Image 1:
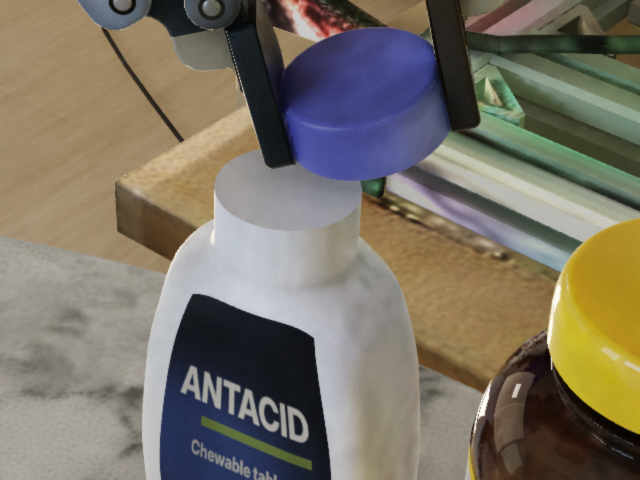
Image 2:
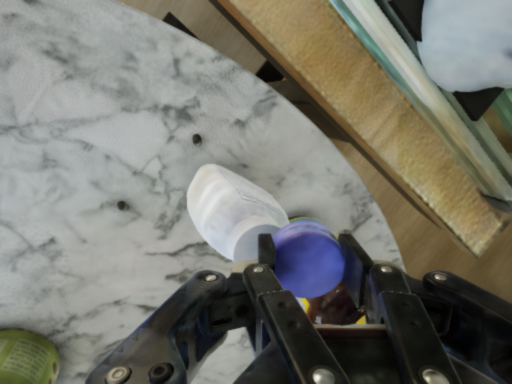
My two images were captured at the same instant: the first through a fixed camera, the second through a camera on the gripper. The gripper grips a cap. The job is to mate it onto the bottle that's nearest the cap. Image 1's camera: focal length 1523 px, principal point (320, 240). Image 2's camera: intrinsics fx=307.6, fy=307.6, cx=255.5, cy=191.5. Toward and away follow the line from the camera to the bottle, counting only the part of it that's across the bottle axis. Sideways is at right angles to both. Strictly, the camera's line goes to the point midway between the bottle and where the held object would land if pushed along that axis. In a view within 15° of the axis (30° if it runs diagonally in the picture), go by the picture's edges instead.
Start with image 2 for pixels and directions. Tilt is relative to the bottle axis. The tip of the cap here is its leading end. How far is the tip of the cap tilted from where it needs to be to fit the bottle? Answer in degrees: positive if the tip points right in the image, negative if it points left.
+15.6°
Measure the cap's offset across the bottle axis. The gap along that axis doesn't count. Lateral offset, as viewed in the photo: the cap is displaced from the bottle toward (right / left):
Right
